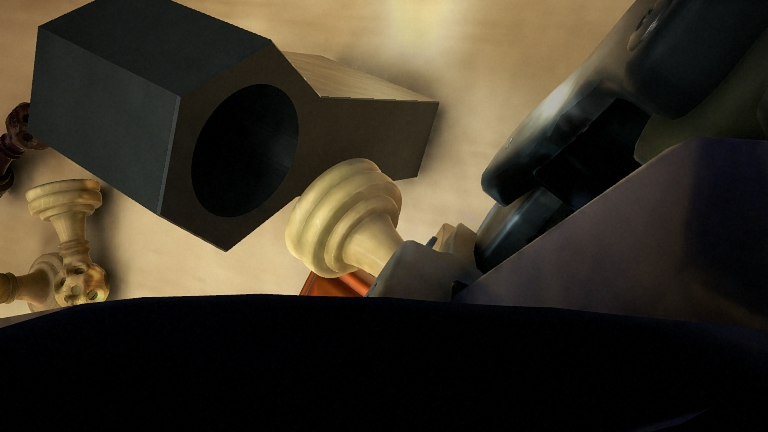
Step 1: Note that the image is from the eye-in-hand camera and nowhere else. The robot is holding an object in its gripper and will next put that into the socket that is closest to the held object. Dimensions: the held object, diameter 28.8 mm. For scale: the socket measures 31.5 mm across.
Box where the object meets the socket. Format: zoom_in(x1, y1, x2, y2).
zoom_in(110, 0, 460, 350)
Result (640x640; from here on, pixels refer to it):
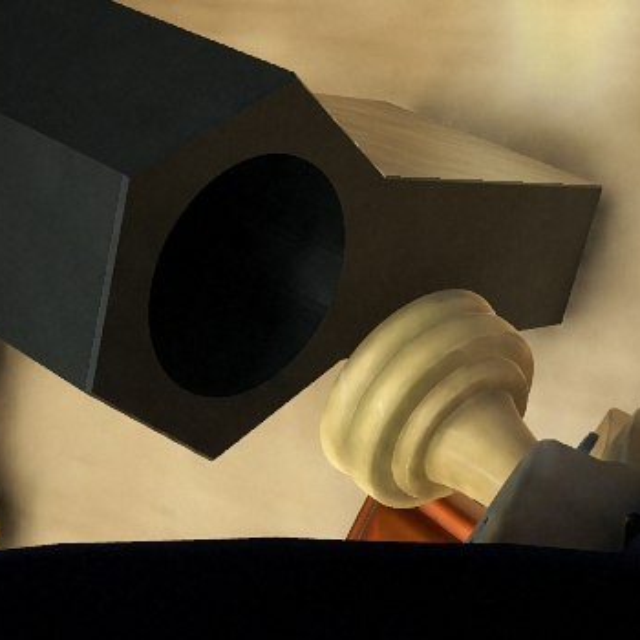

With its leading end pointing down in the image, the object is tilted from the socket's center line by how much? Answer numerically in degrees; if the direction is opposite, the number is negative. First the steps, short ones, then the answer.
Leading end at (409, 382)
10 mm back along its center line: (459, 427)
If it were straight, that would be at (468, 413)
The difference has a component of 16.2 px down in the image
At about 7.99 px/mm, that's 16.2 / 7.99 = 2.0 mm
Its tail end leans asin(2.0 / 10) = 12° that way, so its leading end points up in the image
Answer: -12

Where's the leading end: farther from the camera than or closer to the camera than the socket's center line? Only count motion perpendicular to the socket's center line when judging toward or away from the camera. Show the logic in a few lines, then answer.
Leading end at (409, 382), socket at (253, 278)
Gap along the axis ≈ 14.7 mm
Pushed straight in, it lands at (328, 339)
Its miss has a component of 93.7 px farther from the camera
Scale that way ≈ 4.97 px/mm
Offset = 93.7 / 4.97 = 18.9 mm
Answer: Farther

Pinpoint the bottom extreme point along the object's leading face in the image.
(342, 469)

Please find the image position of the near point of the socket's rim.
(169, 233)

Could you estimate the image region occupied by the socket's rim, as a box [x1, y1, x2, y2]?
[148, 153, 344, 397]

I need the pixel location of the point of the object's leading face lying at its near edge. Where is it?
(349, 351)

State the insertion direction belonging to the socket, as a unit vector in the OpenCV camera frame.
[-0.78, -0.40, 0.48]

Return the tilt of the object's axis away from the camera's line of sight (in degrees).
57°

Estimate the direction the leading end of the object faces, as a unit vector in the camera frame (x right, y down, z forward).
[-0.66, -0.57, 0.49]
